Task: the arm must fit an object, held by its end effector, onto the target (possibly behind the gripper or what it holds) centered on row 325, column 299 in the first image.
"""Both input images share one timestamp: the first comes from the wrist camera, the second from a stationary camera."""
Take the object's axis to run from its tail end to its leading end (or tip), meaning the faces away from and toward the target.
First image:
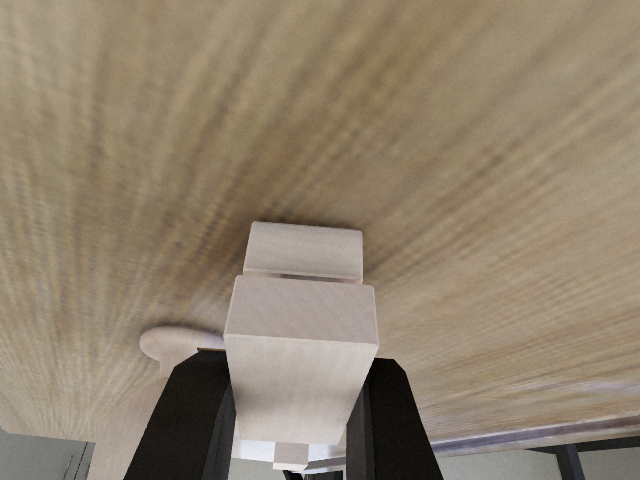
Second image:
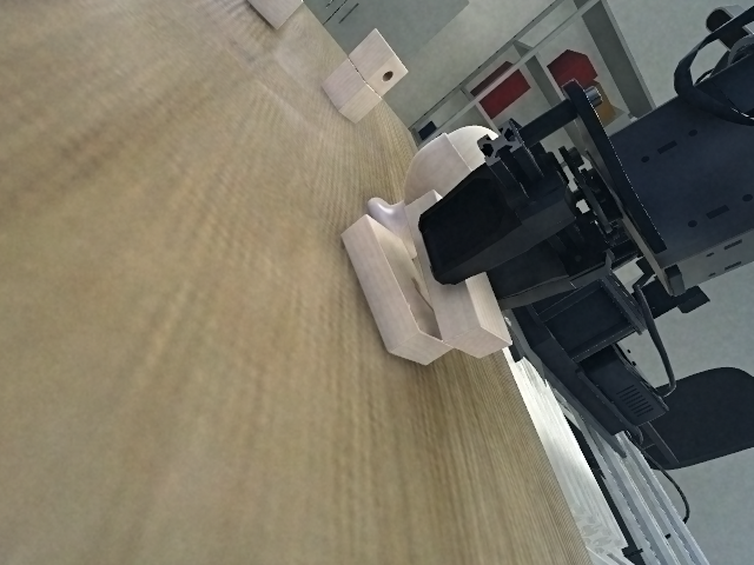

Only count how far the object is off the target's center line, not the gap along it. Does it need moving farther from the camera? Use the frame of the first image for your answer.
Yes.
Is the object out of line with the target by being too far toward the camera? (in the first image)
Yes
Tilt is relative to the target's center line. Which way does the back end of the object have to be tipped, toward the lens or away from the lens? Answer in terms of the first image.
Away from the lens
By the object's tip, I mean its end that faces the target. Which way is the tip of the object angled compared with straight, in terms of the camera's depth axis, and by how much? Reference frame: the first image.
Away from the camera, 9°
